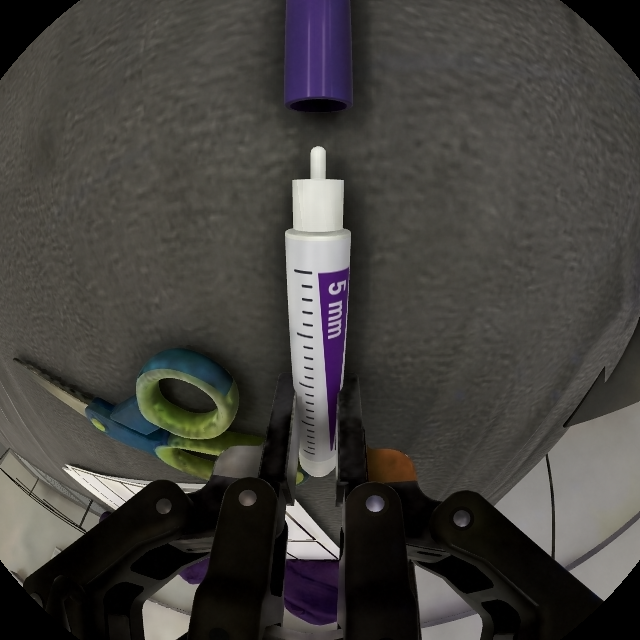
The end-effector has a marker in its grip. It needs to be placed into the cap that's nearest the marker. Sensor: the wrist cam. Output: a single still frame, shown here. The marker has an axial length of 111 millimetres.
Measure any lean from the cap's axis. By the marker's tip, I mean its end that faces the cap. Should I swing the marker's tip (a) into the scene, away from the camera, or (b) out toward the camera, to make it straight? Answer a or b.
b

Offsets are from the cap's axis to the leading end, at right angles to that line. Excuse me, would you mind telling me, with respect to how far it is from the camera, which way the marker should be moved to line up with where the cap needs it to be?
Farther from the camera

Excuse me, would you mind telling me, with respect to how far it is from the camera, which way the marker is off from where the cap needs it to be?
Too near the camera

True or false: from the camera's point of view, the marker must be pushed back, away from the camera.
True
